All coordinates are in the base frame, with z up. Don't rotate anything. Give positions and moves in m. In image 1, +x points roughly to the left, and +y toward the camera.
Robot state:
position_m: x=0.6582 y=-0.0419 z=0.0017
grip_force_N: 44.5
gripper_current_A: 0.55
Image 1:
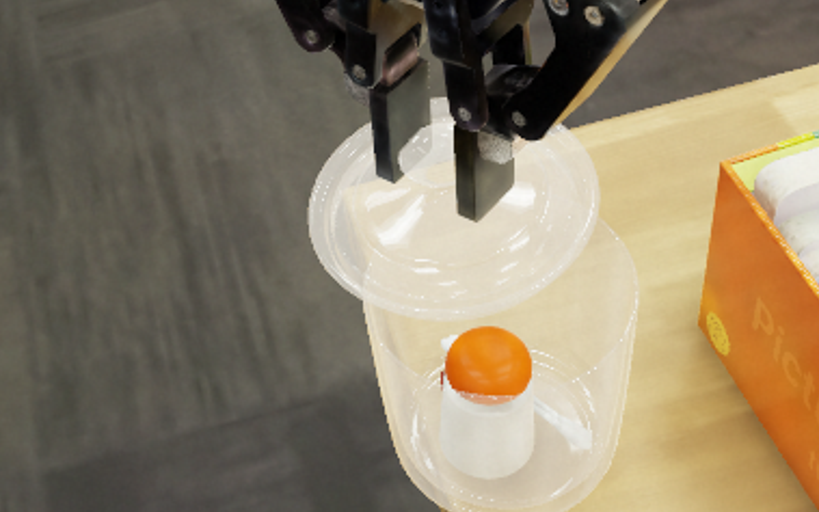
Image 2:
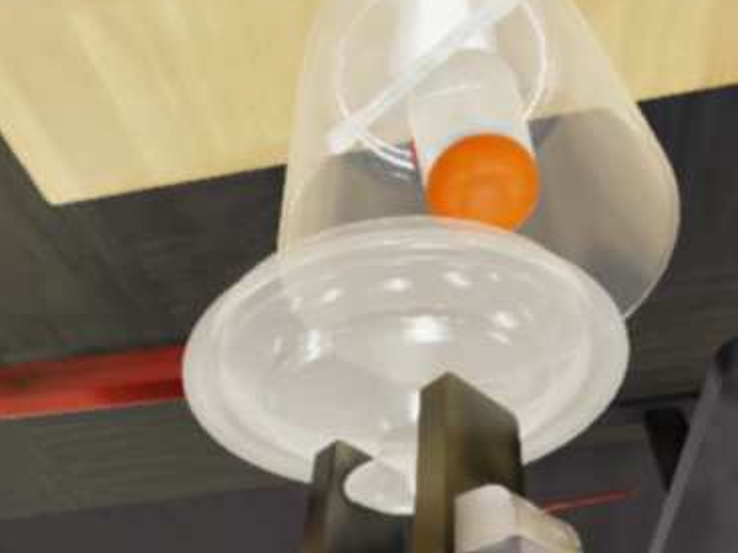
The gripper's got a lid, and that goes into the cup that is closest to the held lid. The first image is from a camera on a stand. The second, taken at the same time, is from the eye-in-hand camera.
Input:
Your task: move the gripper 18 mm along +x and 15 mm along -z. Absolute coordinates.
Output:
x=0.6762 y=-0.0419 z=-0.0133
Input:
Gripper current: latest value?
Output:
0.55 A
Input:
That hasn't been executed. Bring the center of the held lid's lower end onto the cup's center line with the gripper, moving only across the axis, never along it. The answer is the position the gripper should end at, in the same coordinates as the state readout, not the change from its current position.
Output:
x=0.6461 y=-0.0249 z=0.0017
